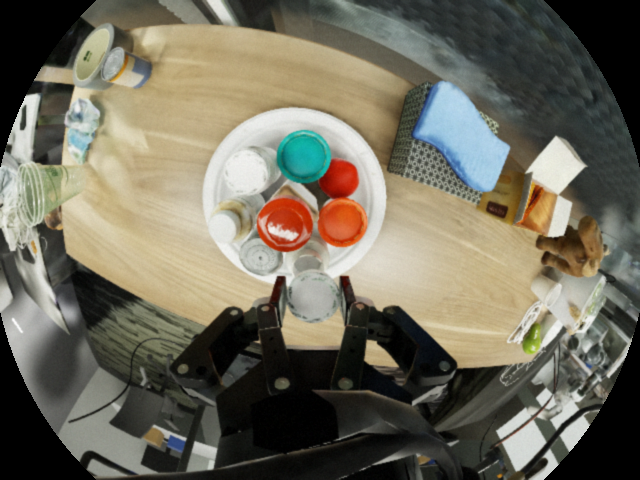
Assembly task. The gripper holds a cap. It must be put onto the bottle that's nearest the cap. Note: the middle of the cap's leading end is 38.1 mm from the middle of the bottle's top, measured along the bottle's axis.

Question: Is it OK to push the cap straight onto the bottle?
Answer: No. Swing the cap's tail end 20° to the far side, pivoting on its leading end. Move the cap 0.004 m left. Then slide it straight on.
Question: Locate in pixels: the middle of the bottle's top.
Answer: (307, 269)
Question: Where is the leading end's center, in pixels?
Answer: (312, 292)
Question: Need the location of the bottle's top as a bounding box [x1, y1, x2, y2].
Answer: [290, 254, 324, 283]
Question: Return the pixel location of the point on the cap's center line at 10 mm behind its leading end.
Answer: (312, 295)
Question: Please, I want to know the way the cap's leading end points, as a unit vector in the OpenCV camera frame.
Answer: [-0.04, -0.02, 1.00]
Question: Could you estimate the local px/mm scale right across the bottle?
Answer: 1.1
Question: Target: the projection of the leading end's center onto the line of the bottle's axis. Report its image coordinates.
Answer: (307, 292)
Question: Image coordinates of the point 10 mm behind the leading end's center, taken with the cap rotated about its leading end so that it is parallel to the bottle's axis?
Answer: (313, 300)
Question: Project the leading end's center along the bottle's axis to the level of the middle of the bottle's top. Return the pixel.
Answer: (311, 269)
